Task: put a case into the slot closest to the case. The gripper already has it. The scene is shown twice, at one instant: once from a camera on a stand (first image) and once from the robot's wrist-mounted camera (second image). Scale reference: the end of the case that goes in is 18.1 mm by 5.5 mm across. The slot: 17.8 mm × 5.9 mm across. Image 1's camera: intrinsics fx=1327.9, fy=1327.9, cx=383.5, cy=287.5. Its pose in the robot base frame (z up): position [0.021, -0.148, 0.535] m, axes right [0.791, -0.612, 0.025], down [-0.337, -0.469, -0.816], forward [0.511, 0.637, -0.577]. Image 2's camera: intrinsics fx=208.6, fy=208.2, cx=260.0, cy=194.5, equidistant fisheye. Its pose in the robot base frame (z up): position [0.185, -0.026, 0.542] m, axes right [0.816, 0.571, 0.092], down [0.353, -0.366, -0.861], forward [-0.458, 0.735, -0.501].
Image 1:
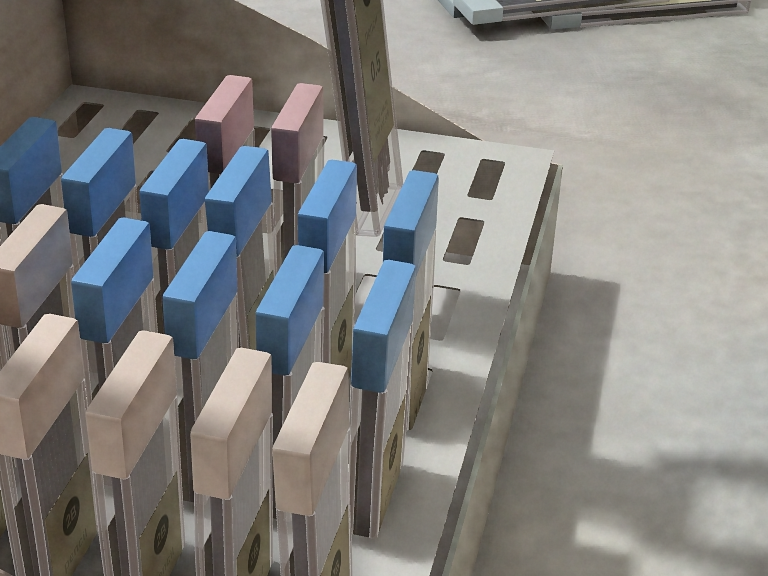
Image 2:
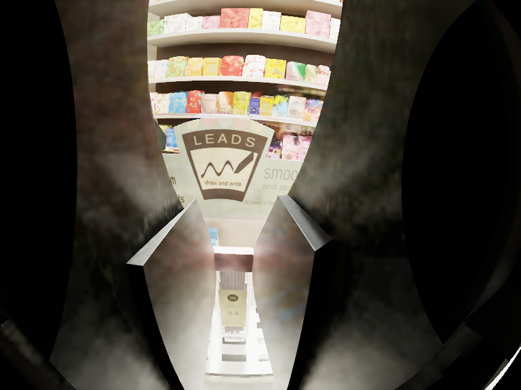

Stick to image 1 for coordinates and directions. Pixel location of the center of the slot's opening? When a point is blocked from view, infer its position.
(367, 300)

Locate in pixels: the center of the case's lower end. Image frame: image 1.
(378, 211)

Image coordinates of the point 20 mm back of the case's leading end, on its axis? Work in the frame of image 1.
(367, 115)

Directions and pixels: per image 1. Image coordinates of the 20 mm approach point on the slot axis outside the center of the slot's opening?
(369, 213)

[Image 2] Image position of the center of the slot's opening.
(234, 341)

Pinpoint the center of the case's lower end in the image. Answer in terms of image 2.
(234, 333)

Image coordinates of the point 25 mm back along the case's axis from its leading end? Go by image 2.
(233, 313)

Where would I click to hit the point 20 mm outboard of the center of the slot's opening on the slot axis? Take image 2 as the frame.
(233, 331)

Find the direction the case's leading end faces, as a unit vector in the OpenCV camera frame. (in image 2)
[-0.07, 0.92, 0.39]

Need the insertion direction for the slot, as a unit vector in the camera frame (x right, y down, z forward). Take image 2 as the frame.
[-0.09, 0.86, 0.50]

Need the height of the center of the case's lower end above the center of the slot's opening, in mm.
20

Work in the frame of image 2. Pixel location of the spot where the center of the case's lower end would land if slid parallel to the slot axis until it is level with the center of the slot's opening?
(234, 343)

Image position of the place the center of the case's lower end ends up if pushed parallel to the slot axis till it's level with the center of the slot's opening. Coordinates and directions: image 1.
(376, 300)

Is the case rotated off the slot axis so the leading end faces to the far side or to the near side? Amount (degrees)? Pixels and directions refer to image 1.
1° to the near side

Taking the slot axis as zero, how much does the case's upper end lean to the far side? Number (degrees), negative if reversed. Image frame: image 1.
+1

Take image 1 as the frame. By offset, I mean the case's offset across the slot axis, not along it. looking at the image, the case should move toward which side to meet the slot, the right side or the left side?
the left side

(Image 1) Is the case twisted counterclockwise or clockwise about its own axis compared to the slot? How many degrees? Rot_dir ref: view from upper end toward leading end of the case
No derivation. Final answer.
1° clockwise

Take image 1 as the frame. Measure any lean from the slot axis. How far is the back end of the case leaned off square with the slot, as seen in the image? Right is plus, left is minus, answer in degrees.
-7°

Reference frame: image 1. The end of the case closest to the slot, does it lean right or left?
It leans right.

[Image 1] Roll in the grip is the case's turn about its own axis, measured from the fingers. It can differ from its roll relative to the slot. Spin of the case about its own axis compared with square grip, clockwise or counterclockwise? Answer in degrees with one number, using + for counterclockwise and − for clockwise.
-3

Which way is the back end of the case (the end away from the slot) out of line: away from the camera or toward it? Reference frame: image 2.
Away from the camera

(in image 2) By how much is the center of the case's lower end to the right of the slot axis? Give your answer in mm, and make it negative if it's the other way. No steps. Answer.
0
